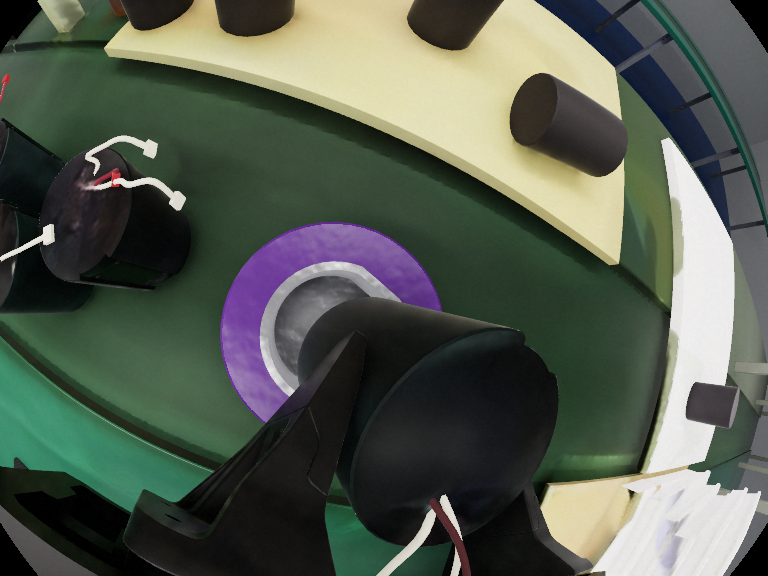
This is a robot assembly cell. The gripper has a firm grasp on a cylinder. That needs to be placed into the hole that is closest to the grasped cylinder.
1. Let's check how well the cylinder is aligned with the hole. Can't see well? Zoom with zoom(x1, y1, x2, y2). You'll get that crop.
zoom(160, 136, 600, 576)
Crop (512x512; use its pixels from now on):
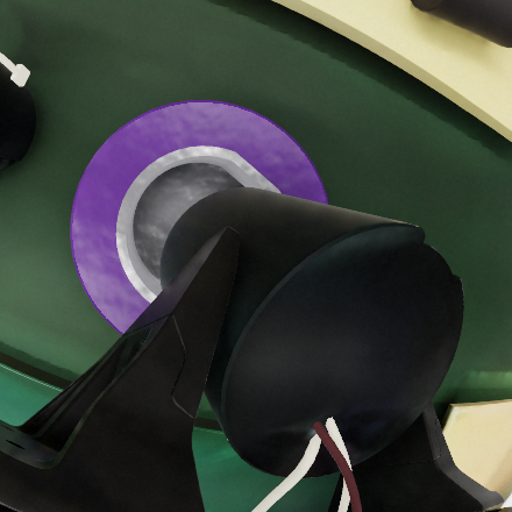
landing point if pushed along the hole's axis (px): (234, 262)
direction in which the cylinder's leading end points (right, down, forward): [-0.38, -0.05, 0.92]
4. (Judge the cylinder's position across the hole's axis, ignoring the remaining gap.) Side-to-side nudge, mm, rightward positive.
-15 mm
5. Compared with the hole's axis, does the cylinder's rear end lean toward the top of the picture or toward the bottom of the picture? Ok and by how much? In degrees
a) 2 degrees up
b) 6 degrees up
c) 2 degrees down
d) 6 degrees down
d
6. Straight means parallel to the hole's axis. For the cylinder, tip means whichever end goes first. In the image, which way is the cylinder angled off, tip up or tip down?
Tip up
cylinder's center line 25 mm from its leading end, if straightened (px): (250, 277)
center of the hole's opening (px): (205, 235)
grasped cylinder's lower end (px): (238, 266)
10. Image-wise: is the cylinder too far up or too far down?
Too far down
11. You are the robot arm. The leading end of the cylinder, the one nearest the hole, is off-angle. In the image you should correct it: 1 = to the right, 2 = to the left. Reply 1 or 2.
1
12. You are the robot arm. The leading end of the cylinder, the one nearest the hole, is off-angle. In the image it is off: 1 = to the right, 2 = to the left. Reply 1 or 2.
2
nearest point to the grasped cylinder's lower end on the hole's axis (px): (208, 238)
